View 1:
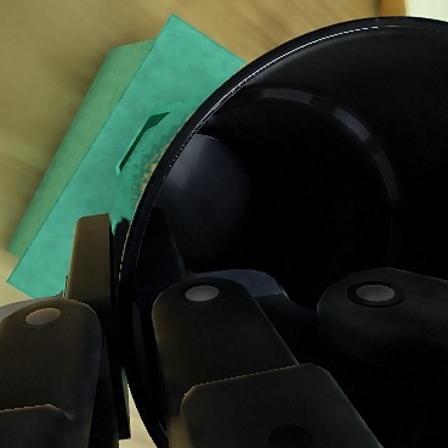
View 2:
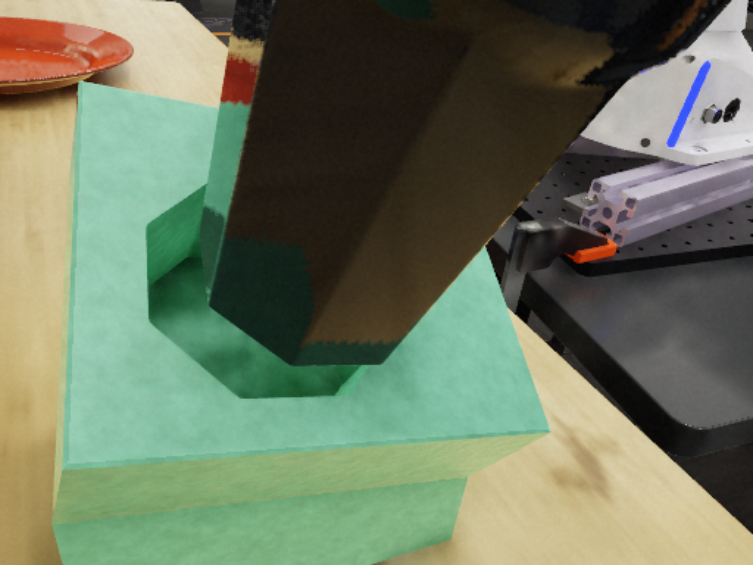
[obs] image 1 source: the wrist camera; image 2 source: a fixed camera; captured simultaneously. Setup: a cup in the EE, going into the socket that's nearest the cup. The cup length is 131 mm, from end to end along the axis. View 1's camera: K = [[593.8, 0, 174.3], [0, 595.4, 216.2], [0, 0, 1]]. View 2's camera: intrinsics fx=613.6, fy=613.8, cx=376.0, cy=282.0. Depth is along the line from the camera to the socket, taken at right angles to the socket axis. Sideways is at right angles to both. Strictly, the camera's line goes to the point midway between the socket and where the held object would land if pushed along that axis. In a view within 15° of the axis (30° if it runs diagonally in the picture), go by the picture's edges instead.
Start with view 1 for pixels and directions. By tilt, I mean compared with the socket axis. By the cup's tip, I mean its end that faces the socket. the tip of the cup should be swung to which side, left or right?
right
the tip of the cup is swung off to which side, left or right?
left
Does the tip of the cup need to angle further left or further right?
Further right
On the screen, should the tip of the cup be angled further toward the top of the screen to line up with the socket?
No
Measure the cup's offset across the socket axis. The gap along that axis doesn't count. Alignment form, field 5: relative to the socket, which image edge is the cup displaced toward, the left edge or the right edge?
Left edge
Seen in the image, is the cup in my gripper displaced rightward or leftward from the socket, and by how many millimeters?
Leftward, 5.1 mm
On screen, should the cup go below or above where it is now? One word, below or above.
above
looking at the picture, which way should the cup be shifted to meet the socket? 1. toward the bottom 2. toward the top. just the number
2
